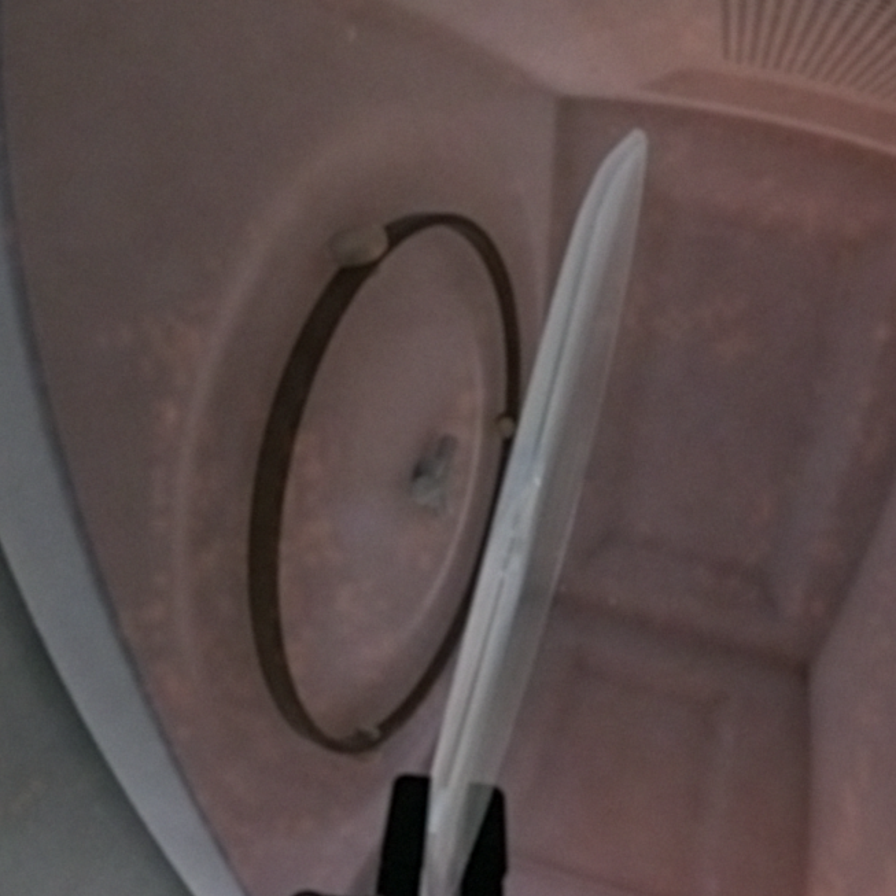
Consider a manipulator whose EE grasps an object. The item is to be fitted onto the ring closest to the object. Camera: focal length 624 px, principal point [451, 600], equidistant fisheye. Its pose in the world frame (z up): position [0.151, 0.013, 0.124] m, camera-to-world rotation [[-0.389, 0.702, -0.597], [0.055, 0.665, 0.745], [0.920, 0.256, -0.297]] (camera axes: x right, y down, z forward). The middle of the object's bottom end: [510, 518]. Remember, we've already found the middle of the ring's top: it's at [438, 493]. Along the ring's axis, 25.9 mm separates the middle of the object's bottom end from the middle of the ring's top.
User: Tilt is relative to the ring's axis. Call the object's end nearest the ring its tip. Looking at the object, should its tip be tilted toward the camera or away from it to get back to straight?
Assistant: away

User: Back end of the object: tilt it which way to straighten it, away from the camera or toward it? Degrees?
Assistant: Toward the camera, 12.4°

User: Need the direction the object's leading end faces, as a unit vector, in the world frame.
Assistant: [0.14, -0.16, -0.98]

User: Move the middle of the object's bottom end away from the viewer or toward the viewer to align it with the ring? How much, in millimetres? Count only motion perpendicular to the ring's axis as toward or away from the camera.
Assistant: 0.3 mm toward

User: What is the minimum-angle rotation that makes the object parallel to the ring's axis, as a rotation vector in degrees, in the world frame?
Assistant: [9, 8, 0]

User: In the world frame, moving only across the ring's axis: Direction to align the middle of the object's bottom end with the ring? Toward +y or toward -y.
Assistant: -y

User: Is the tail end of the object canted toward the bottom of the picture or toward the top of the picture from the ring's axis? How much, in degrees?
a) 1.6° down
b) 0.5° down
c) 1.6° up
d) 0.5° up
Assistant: a
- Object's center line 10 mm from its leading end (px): [541, 527]
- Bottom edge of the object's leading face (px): [431, 813]
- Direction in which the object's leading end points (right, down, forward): [-0.96, -0.26, 0.08]
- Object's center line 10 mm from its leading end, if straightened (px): [540, 526]
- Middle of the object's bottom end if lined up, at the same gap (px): [512, 509]
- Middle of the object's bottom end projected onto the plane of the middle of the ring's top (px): [436, 501]
